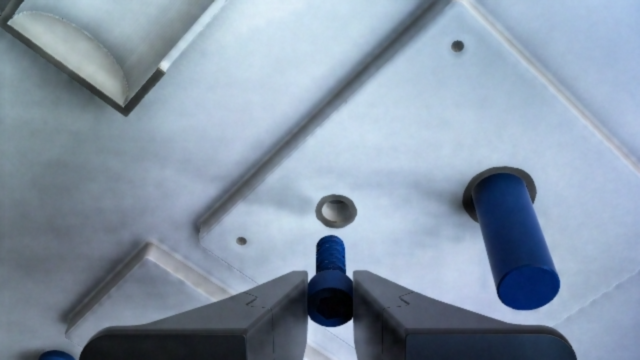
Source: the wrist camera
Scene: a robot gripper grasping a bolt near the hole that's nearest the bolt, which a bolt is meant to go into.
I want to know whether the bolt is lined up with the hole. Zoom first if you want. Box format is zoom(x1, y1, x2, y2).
zoom(210, 150, 420, 360)
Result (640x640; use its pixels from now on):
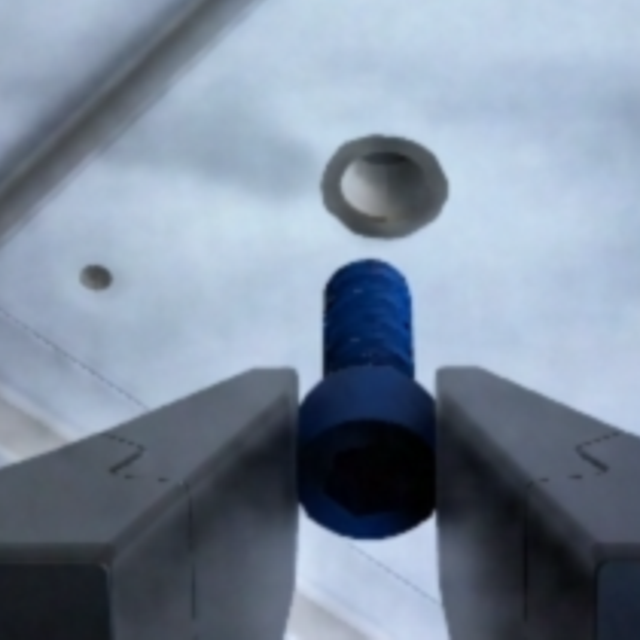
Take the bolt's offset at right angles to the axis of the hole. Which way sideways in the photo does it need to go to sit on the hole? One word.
right
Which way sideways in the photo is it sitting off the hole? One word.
left
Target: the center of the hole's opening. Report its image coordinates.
(384, 187)
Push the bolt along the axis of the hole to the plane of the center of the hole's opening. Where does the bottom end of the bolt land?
(368, 191)
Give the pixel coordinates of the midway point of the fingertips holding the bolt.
(380, 405)
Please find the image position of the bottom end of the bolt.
(367, 296)
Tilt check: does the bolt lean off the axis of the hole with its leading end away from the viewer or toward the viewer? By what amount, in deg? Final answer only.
7 degrees away
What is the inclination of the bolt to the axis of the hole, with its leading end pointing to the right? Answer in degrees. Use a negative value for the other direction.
0
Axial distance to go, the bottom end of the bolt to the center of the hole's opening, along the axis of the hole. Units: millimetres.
17 mm
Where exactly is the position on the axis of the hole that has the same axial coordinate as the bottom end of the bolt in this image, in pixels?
(385, 293)
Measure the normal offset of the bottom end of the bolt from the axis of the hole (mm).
2
